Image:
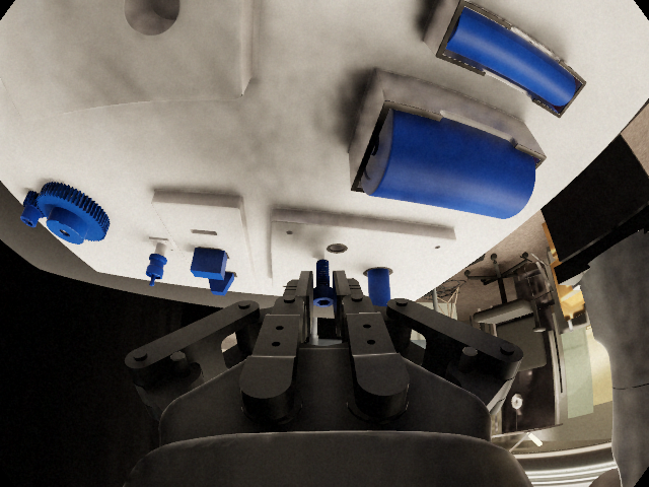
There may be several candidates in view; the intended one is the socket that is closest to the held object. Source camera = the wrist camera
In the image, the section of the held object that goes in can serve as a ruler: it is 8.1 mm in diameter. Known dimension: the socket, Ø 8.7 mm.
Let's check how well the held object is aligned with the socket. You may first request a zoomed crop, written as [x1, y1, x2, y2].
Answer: [270, 220, 380, 330]
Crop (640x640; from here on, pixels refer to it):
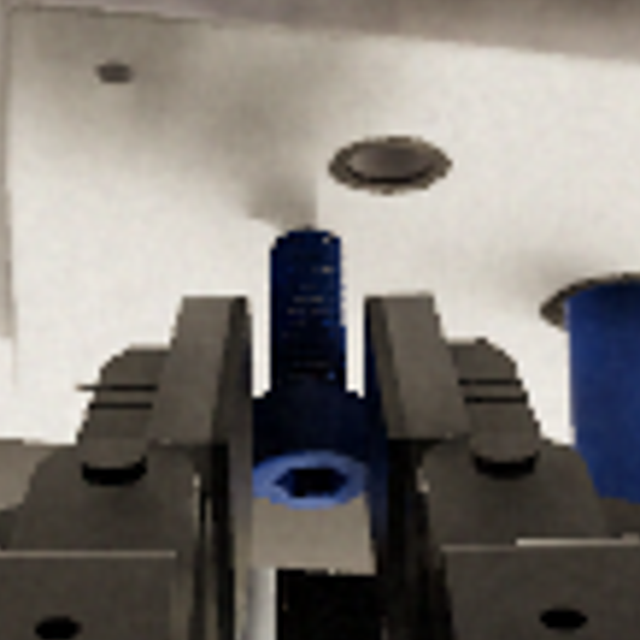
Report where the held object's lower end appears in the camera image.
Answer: [305, 246]
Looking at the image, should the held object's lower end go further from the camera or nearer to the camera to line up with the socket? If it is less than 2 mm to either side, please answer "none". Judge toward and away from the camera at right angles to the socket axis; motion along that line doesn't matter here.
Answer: nearer
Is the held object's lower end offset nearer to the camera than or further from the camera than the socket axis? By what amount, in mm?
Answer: 13 mm further
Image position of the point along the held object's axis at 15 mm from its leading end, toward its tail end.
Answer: [308, 365]
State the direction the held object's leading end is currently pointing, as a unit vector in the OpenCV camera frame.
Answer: [-0.02, -0.78, 0.63]
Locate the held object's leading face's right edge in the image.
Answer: [343, 245]
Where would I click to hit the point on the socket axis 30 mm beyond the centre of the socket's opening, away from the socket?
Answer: [391, 450]
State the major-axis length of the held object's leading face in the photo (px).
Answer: 75
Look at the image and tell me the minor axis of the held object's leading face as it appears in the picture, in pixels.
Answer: 43
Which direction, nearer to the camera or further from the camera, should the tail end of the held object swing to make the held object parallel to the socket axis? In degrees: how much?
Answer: 11° further
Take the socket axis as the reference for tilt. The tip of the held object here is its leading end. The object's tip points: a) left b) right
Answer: a
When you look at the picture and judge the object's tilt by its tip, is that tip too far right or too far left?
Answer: The tip is too far left.
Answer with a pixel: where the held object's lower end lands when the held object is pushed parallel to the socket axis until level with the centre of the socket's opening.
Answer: [306, 218]
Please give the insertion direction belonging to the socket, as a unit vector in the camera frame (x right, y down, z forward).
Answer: [0.01, -0.88, 0.47]
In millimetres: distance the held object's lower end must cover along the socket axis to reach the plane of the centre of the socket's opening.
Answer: 3 mm
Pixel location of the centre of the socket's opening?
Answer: [390, 166]
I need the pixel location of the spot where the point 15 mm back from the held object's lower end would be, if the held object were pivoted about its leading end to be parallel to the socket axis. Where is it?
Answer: [303, 377]
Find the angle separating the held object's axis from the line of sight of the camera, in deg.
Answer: 55
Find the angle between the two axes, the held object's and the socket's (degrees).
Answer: 11
